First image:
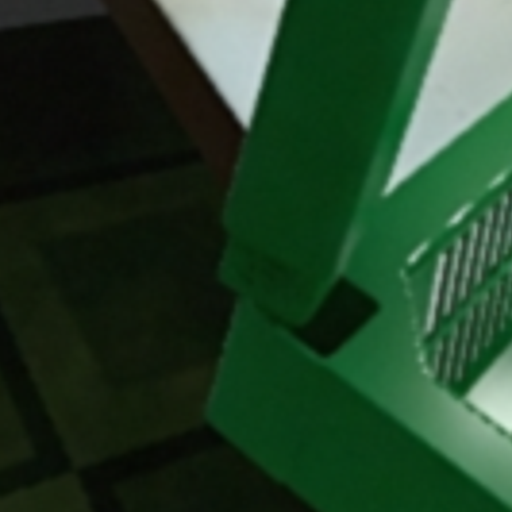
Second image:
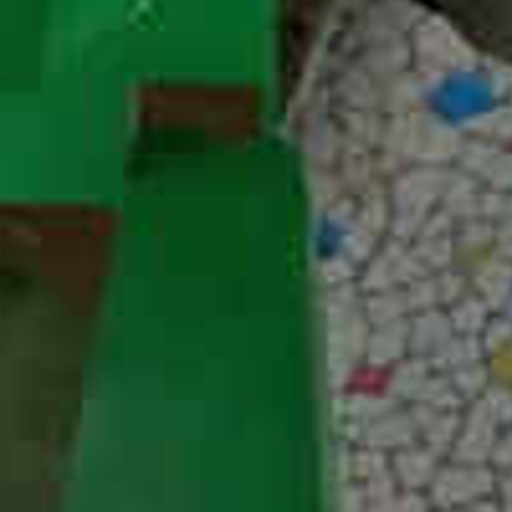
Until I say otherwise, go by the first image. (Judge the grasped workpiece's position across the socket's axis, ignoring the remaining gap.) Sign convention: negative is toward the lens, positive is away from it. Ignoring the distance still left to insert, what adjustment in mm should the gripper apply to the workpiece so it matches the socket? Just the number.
1.7
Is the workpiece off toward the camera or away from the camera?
toward the camera
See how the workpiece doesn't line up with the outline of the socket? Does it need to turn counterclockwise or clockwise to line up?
clockwise
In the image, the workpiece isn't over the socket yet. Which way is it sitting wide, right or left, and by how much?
Left, 6.5 mm
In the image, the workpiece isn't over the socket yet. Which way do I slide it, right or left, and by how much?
Right, 6.5 mm
